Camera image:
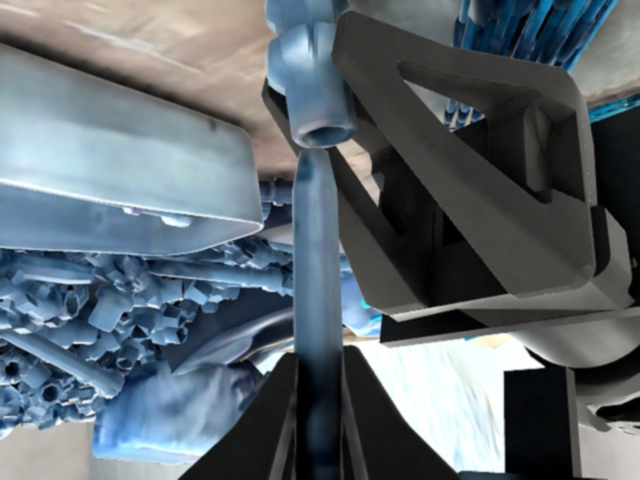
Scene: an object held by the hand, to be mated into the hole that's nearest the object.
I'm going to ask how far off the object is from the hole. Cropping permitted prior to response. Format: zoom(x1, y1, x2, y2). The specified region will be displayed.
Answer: zoom(190, 50, 440, 300)
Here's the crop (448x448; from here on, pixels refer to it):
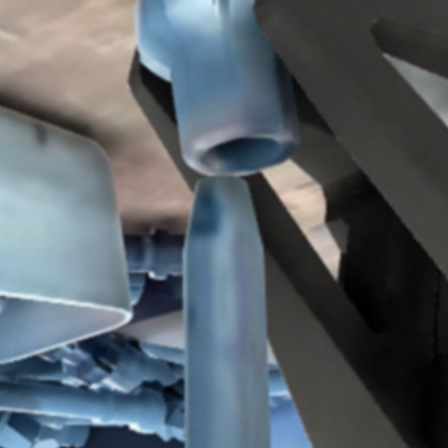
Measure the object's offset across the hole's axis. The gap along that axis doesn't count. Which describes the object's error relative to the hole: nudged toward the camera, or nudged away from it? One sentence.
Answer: It's nudged away from the camera.
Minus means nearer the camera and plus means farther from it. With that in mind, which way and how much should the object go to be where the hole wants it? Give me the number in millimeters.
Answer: -4 mm
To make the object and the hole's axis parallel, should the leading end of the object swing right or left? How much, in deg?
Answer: 6° left
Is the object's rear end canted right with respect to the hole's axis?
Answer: No
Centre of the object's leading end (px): (221, 184)
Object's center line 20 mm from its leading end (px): (225, 333)
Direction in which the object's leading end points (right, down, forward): [-0.03, -0.98, 0.21]
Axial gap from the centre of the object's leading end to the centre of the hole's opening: 2 mm
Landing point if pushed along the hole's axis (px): (219, 168)
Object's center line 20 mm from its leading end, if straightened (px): (243, 332)
